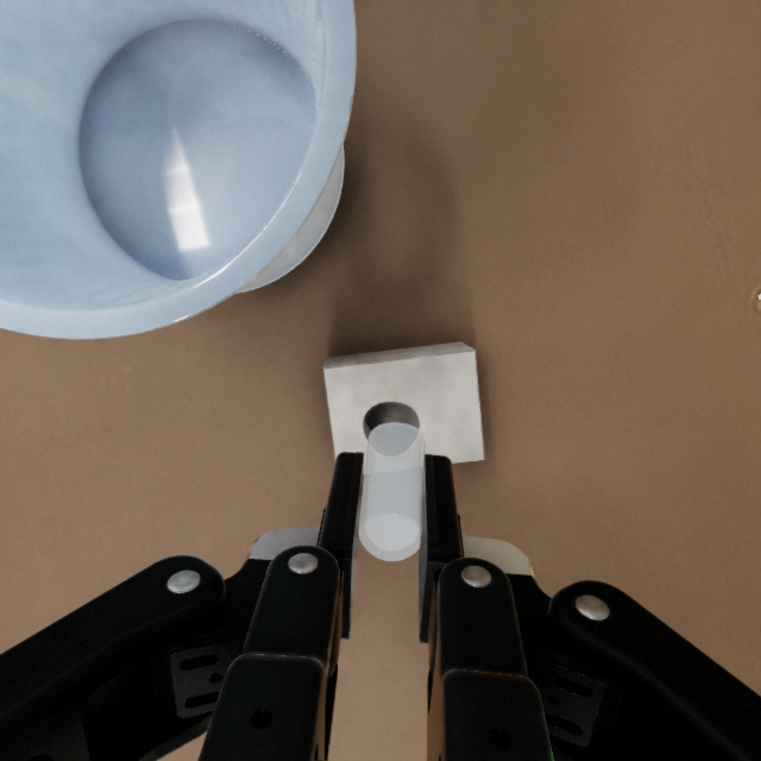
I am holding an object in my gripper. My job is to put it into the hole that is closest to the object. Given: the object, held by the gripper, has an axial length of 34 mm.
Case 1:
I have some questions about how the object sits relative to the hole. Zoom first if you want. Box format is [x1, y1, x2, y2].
[260, 320, 510, 570]
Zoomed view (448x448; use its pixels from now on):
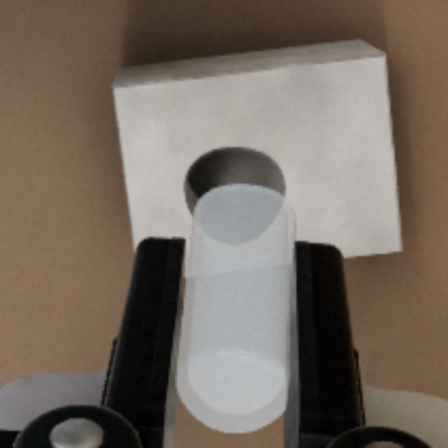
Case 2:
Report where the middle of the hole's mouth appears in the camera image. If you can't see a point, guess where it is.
(234, 194)
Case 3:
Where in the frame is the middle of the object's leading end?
(244, 222)
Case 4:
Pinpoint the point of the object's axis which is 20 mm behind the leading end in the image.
(239, 314)
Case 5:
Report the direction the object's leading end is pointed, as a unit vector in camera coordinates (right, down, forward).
[0.06, -0.53, 0.85]
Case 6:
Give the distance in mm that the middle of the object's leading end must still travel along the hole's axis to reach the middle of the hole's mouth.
Unclear when looking along the axis: probably 11 to 29 mm. A side view would help.
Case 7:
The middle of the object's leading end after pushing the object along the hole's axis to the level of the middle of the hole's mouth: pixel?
(237, 196)
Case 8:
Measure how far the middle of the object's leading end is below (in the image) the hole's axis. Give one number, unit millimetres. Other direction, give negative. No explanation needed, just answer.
0
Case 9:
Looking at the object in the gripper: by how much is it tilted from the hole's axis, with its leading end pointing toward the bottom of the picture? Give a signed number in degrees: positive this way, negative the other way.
-22
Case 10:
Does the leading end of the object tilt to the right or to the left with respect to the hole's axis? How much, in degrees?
5 deg right
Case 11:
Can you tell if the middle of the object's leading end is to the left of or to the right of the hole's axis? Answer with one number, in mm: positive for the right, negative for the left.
+1
